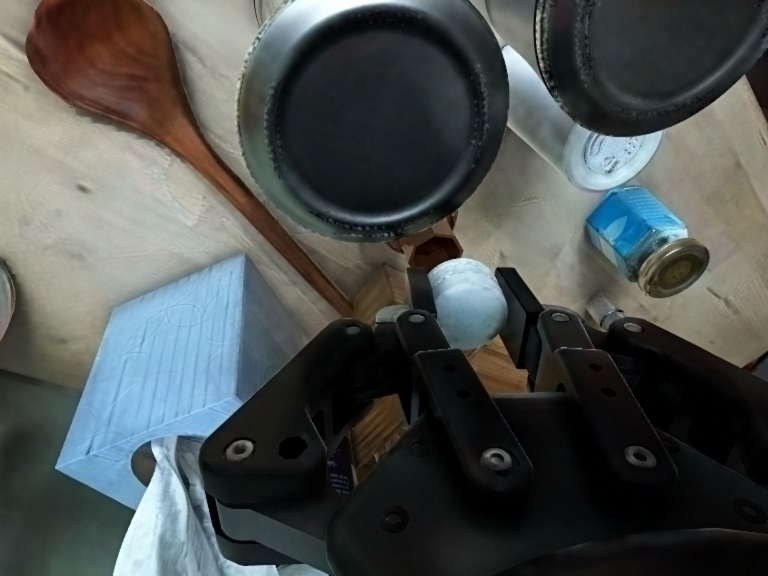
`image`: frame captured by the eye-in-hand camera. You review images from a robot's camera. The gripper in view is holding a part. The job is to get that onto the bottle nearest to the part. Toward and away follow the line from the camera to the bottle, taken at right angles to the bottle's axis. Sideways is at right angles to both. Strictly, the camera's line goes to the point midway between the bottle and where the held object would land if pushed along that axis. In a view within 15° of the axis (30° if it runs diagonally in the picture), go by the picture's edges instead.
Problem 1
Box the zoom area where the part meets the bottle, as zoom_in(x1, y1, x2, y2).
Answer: zoom_in(370, 150, 560, 340)
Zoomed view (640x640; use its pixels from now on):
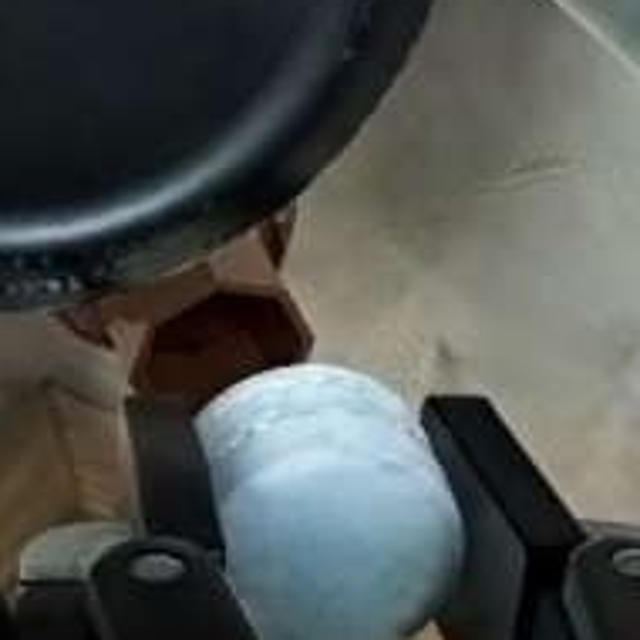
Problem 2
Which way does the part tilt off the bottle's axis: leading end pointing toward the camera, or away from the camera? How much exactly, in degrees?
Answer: away, 14°
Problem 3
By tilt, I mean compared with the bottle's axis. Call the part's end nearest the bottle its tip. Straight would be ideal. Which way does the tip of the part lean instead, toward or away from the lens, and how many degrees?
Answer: Away from the lens, 14°
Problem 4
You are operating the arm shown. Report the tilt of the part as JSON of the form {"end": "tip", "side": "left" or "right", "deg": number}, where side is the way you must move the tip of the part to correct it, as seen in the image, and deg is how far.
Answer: {"end": "tip", "side": "left", "deg": 3}
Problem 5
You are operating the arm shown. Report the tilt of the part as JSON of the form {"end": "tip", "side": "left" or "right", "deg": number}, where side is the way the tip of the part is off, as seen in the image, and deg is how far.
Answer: {"end": "tip", "side": "right", "deg": 3}
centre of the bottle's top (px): x=221, y=360
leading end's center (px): x=298, y=478
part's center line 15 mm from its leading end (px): x=323, y=548
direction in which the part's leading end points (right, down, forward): [-0.04, -0.48, 0.88]
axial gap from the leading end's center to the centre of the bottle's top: 0.0246 m
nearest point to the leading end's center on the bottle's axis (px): x=282, y=483
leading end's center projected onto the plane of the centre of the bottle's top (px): x=236, y=355
